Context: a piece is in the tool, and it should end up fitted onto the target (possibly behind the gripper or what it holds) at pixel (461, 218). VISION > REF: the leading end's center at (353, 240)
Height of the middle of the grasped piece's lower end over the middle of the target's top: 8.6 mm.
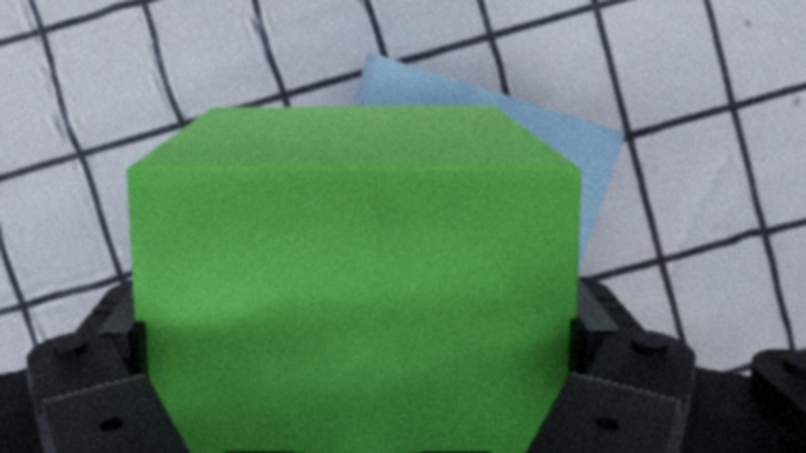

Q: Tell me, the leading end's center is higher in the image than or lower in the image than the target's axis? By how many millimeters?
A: Lower, 3.7 mm
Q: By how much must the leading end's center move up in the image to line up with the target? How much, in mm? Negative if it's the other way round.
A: 3.7
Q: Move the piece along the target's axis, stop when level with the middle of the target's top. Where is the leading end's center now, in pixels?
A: (353, 231)
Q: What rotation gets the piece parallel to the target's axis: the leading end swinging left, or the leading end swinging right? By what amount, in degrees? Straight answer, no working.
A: Left, 0.9 degrees
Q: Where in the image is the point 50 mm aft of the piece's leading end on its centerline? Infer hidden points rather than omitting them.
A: (353, 323)
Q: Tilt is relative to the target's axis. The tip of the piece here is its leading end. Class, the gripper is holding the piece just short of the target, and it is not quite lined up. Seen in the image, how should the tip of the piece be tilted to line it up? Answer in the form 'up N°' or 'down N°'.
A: down 3.0°
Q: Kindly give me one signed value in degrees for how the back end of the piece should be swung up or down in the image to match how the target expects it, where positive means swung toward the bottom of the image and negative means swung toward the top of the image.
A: -3.0°
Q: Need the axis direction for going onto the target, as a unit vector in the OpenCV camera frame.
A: [0.01, -0.08, 1.00]
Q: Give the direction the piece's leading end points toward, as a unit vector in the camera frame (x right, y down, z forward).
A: [0.03, -0.13, 0.99]
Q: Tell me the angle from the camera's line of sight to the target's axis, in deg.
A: 16.3 degrees
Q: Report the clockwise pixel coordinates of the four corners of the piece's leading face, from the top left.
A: (210, 106), (494, 103), (491, 368), (220, 368)
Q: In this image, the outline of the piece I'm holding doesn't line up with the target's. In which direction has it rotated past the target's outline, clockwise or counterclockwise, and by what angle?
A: Counterclockwise, 18.2°.
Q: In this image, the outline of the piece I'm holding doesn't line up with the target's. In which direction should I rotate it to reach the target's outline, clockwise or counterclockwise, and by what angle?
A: Clockwise, 18.2°.
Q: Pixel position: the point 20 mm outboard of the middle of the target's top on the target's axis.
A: (475, 237)
